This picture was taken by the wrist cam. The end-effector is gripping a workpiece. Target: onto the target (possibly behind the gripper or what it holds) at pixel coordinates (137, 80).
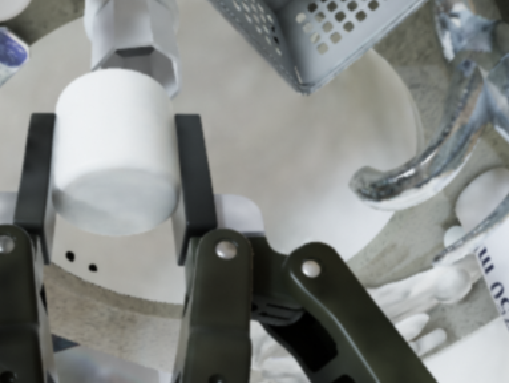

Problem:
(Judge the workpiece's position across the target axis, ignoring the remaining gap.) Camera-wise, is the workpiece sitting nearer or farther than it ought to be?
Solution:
farther

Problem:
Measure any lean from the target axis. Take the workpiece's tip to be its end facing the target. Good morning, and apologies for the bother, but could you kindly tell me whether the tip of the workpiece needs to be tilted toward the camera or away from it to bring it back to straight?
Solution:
Away

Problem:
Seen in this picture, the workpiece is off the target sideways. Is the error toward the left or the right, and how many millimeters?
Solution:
Toward the left, 8 mm

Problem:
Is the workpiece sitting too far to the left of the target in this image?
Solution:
Yes
